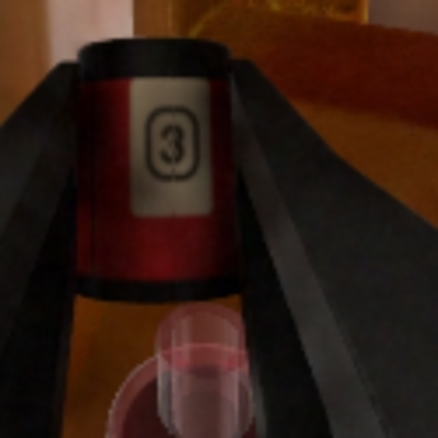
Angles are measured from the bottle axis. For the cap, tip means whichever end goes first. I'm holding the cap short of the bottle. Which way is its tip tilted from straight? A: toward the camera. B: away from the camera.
A
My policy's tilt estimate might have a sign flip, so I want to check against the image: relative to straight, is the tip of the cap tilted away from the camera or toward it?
The tip is tilted toward the camera.
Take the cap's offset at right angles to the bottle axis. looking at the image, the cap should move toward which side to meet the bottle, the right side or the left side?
the right side
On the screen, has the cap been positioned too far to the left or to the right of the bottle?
It has been positioned too far to the left.
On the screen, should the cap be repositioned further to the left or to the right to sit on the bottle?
It should be repositioned further to the right.
